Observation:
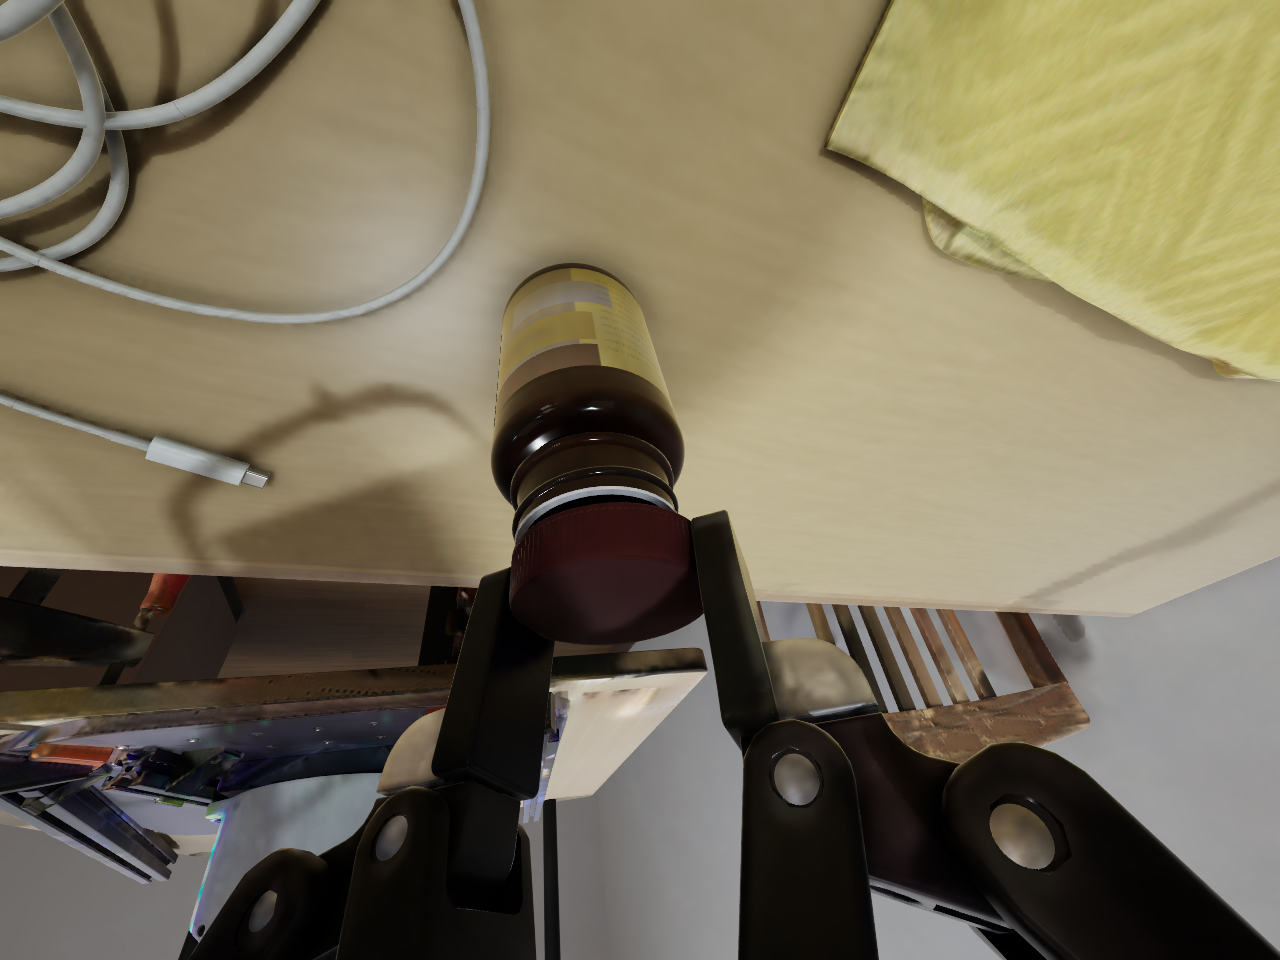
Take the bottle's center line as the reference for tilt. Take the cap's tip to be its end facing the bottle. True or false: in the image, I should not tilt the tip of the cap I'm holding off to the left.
False
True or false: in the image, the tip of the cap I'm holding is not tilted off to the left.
True
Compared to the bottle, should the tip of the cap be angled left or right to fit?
Left.
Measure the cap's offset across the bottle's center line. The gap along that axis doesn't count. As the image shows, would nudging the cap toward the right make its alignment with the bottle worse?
Yes
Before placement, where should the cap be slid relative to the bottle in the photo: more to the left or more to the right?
It should be slid more to the left.
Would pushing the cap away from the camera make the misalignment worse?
Yes
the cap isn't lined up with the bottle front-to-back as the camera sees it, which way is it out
back, away from the camera
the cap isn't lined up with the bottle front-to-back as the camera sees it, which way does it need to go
forward, toward the camera
